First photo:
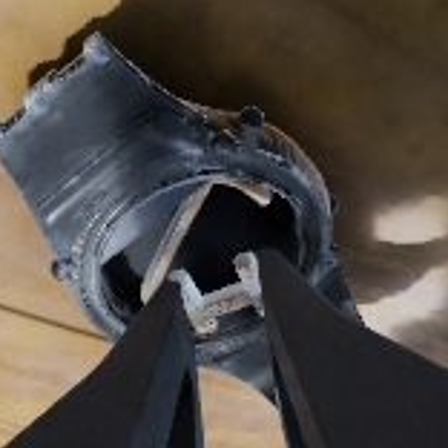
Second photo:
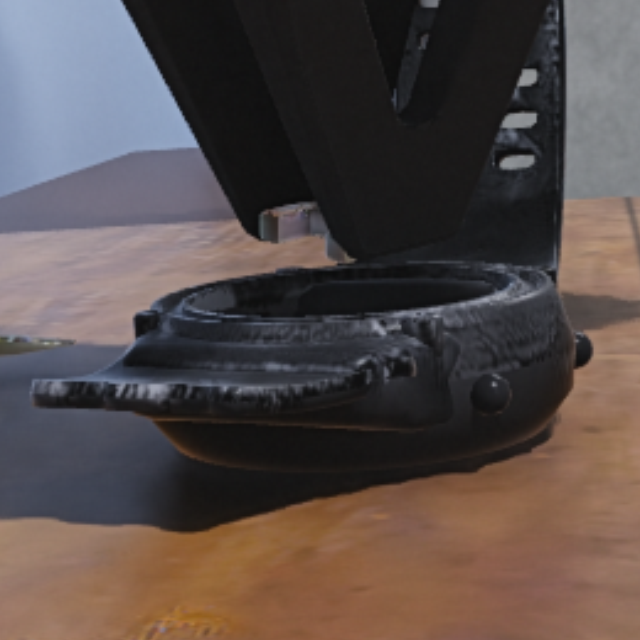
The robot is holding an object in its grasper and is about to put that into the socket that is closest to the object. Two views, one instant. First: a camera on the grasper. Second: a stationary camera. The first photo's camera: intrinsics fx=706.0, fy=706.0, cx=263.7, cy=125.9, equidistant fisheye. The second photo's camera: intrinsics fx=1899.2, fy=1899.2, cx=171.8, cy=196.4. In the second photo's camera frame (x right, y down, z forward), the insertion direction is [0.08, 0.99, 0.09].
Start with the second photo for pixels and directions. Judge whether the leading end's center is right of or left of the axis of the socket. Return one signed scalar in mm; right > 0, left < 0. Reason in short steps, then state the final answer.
Leading end at (338, 242), socket at (349, 290)
Gap along the axis ≈ 5.3 mm
Pushed straight in, it lands at (341, 289)
Its miss has a component of 7.5 px left
Scale that way ≈ 8.91 px/mm
Offset = 7.5 / 8.91 = 0.8 mm
So: -0.8

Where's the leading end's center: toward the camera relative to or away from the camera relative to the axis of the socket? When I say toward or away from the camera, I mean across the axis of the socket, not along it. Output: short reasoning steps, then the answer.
The second photo: leading end at (338, 242), socket at (349, 290)
The first photo: leading end at (224, 287), socket at (206, 268)
Let g be the gap along the axis, d the offset away from the second photo's camera, and s the offset to the right in the second photo
s ≈ -0.8 mm
In the second photo it looks 5.4 mm out along the axis: 0.99 g + 0.14 d = 5.4
In the first photo it looks 1.7 mm across the axis (right is positive): 0.78 d - 0.63 s = 1.7
Solving: g = 5.2 mm, d = 1.5 mm
So: Away

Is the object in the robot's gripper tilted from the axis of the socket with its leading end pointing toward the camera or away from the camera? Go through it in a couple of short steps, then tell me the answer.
If it were straight, the object would be seen about 83° from end-on
It's seen about 75° from end-on
Its tail end leans 83 - 75 = 8° toward the camera, so its leading end points away from the camera
So: Away

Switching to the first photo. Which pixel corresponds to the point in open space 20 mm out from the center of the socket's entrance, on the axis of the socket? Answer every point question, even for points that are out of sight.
(237, 354)

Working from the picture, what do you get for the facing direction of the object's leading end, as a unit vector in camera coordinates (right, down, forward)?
[-0.12, -0.50, 0.86]

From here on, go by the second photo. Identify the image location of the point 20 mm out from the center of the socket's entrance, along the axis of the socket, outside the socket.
(336, 112)

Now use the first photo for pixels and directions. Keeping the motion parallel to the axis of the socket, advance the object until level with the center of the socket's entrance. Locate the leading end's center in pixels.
(216, 266)
